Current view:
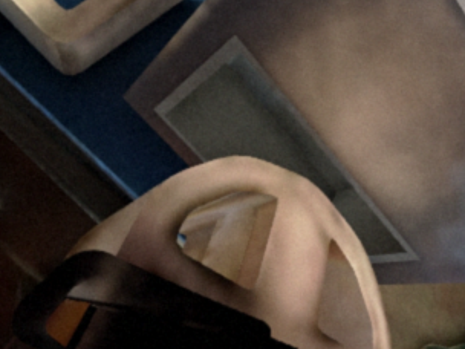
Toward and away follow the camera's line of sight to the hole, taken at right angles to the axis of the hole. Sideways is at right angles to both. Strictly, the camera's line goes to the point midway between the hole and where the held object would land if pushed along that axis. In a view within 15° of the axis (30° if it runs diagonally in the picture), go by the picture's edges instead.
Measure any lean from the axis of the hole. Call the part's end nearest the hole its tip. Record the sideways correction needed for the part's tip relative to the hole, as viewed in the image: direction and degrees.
Right, 14°
